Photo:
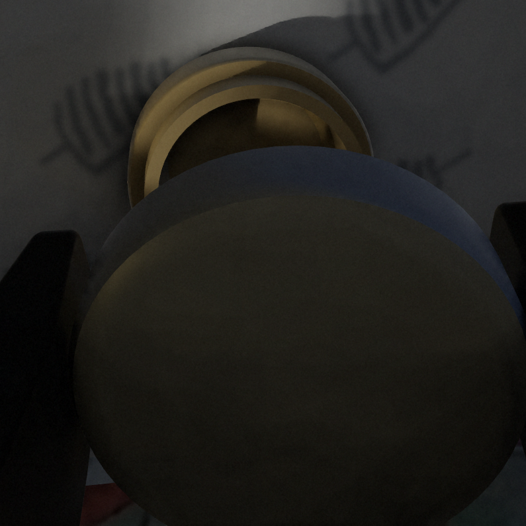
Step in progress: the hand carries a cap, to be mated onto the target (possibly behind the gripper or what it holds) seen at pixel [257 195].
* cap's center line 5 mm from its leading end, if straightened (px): (302, 364)
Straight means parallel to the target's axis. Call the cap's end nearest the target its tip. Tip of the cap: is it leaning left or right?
Right.
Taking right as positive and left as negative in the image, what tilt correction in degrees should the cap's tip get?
-9°
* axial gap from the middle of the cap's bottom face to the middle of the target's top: 49 mm
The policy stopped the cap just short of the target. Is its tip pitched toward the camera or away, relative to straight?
Its tip is pitched toward the camera.
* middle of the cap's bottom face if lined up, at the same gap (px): (317, 372)
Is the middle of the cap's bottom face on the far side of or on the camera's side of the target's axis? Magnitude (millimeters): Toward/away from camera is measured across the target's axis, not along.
4 mm to the camera's side
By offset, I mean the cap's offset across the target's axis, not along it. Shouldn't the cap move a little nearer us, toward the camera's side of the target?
No
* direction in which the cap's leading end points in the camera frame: [0.06, -0.38, 0.92]
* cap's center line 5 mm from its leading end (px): (296, 371)
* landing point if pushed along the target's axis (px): (242, 171)
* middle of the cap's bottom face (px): (294, 335)
